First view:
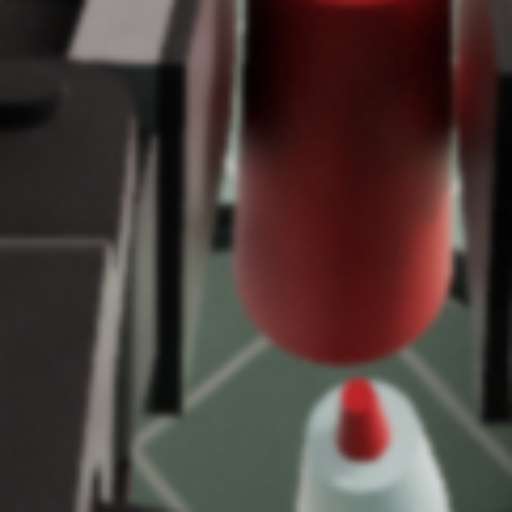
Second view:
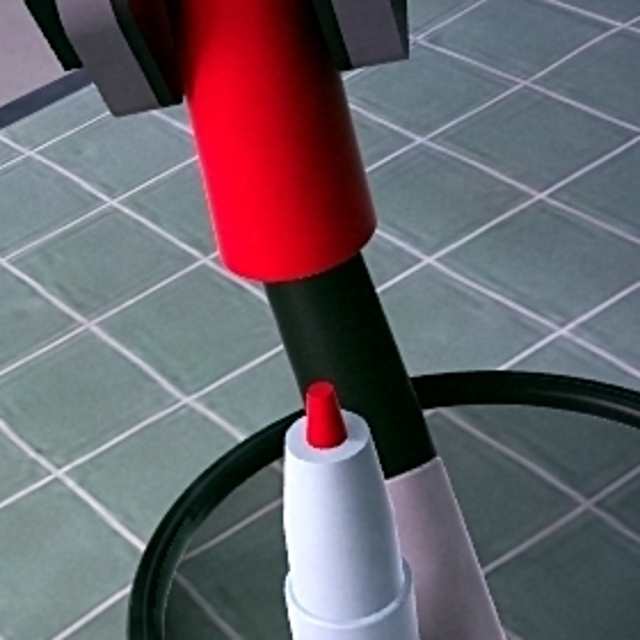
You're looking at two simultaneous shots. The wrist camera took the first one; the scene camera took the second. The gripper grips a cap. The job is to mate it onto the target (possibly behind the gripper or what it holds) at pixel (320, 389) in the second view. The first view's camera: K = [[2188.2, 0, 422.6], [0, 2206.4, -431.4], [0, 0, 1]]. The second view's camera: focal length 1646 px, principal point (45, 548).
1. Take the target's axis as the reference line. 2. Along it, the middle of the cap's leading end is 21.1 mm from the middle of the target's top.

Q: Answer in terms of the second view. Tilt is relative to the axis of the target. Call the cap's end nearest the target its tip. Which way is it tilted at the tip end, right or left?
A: right

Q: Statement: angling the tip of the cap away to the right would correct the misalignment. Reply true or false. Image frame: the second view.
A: false
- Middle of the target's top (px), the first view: (358, 395)
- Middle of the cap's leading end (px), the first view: (342, 262)
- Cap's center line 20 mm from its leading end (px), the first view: (346, 122)
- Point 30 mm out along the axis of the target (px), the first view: (334, 199)
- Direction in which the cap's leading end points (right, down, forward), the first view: [-0.04, 0.72, 0.69]
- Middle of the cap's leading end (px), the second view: (297, 237)
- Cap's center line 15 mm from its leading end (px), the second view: (268, 112)
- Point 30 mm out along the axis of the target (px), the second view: (288, 165)
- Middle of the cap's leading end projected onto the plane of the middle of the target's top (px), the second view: (319, 390)
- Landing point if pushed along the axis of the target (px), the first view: (359, 395)

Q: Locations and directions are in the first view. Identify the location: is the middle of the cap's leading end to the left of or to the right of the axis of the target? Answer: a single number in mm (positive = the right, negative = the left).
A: +0.1
